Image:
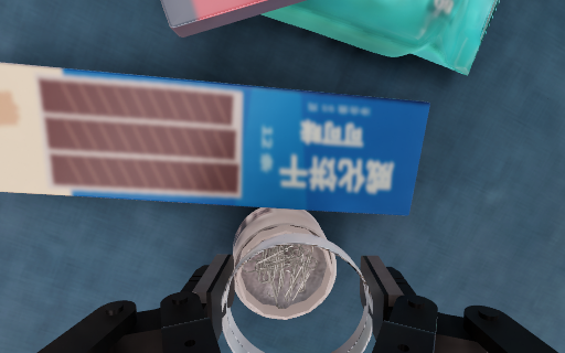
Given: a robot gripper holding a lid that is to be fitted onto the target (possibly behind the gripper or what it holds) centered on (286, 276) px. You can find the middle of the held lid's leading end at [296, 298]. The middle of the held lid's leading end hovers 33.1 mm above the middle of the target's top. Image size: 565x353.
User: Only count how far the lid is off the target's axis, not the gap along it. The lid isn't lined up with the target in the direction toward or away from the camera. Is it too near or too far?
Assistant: Too near
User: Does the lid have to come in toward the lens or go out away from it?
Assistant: out
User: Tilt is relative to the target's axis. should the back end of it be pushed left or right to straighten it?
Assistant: right
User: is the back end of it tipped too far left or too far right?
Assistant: left
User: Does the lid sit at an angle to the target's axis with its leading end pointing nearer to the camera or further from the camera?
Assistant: Further
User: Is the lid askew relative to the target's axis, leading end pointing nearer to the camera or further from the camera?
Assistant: Further
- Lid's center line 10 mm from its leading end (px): [296, 311]
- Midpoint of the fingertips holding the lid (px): [296, 277]
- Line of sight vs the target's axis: 30°
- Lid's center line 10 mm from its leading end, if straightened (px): [300, 313]
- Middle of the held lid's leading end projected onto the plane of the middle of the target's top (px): [287, 261]
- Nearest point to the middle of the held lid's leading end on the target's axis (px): [295, 316]
